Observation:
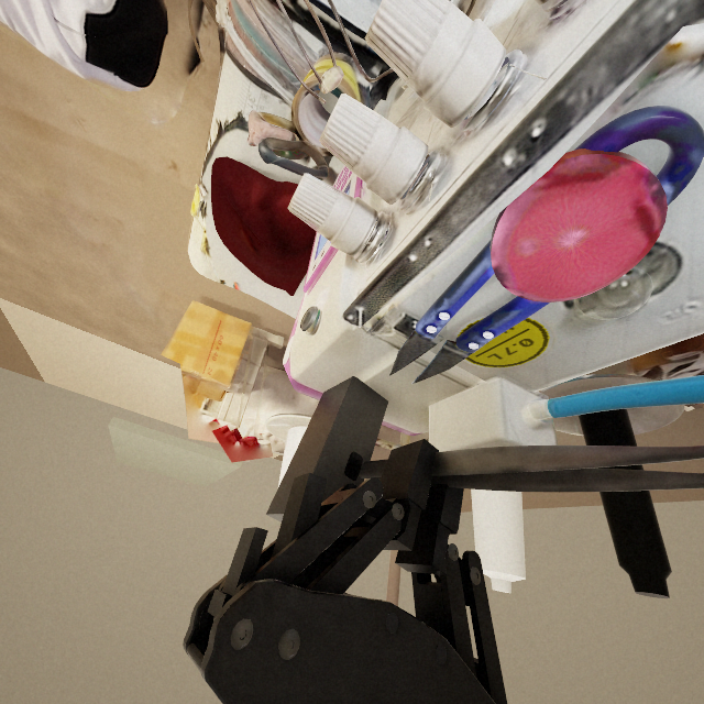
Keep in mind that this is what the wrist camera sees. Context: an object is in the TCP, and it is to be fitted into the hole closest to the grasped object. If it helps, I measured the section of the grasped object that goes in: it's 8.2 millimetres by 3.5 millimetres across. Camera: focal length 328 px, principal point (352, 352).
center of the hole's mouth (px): (354, 465)
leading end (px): (363, 469)
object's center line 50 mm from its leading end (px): (431, 469)
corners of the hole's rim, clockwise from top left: (351, 449), (364, 457), (356, 482), (343, 474)
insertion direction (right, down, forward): [-0.57, 0.37, 0.73]
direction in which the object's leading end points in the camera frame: [-0.45, 0.31, 0.84]
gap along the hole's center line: 4.7 mm
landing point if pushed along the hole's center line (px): (357, 470)
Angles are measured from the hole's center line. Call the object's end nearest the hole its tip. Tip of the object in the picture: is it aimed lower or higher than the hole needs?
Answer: higher
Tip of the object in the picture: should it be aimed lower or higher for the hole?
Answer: lower
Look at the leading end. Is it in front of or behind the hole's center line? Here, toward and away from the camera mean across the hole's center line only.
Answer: behind
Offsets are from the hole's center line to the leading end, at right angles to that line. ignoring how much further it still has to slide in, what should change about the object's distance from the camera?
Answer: make it closer
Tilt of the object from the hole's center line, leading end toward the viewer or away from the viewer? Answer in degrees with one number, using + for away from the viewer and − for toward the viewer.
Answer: +9
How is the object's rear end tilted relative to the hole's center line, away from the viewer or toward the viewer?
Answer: toward
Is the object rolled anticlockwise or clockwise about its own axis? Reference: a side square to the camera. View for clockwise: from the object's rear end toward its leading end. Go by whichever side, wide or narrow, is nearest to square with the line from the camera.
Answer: clockwise
